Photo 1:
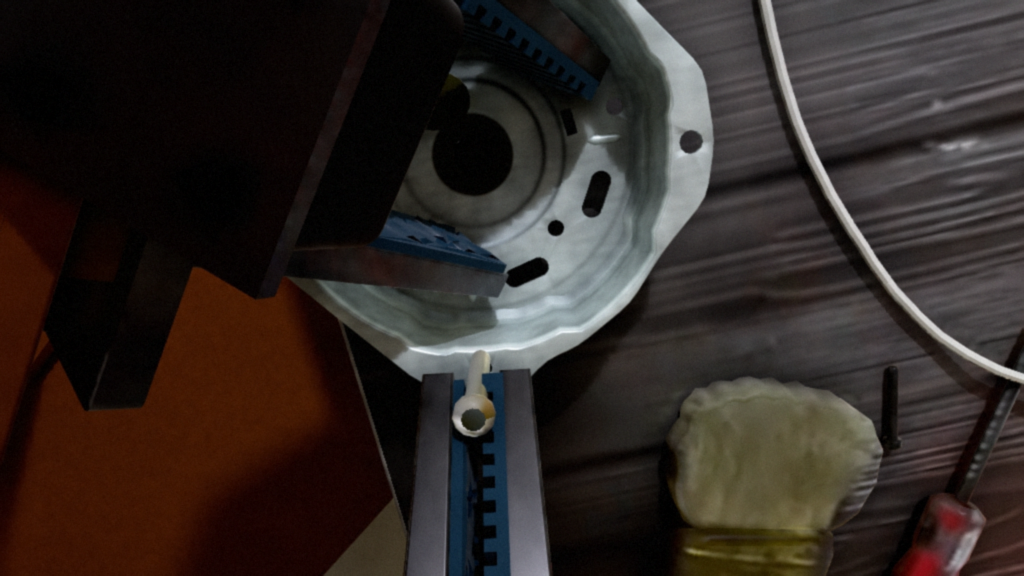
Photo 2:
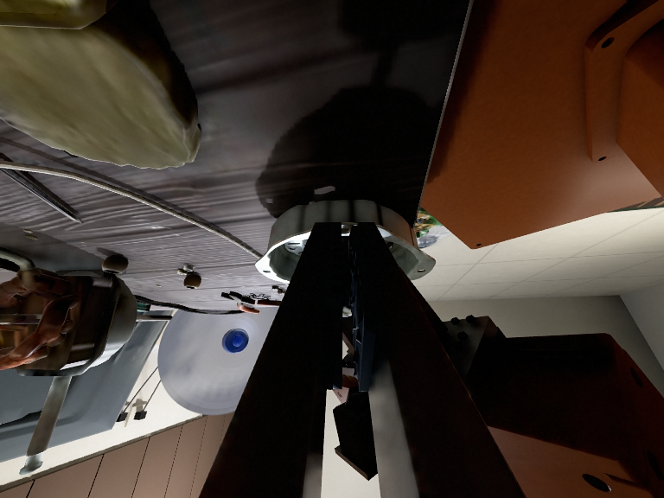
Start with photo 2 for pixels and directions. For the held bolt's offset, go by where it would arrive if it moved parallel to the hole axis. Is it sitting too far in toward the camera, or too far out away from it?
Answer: Too far out away from it
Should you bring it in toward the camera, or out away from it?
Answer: In toward the camera
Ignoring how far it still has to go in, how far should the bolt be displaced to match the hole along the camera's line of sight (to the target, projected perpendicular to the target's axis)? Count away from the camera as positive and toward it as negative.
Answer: -3.1 mm
